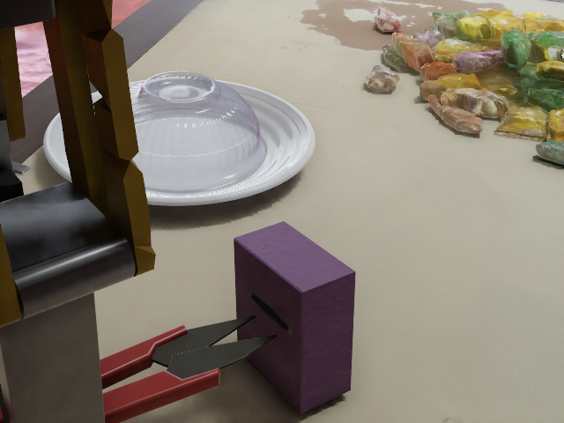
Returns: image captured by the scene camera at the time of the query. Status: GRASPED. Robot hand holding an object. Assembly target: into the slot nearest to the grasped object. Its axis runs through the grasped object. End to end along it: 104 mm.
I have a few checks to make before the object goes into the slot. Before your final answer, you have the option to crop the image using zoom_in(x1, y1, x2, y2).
zoom_in(30, 73, 380, 423)
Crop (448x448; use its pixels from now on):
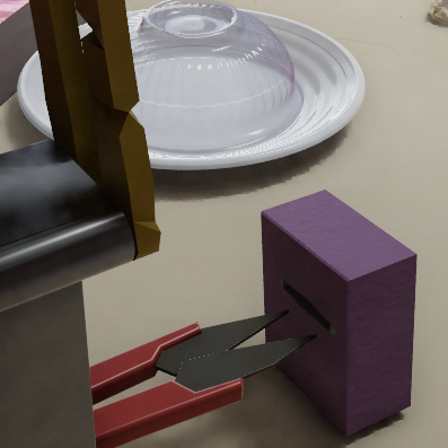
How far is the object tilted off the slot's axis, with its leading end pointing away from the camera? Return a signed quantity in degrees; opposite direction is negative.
-1
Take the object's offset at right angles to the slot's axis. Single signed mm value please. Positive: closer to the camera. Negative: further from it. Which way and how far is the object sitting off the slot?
2.2
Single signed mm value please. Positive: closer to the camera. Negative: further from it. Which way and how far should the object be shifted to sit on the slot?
-2.2
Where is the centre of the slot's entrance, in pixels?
(306, 304)
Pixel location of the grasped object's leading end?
(302, 323)
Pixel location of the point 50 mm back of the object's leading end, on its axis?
(111, 398)
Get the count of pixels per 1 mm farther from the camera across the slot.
1.8
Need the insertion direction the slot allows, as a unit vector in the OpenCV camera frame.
[0.83, -0.27, 0.49]
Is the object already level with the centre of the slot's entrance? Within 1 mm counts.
No
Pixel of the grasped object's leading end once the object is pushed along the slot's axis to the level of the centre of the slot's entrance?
(315, 318)
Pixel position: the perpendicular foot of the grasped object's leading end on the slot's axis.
(293, 309)
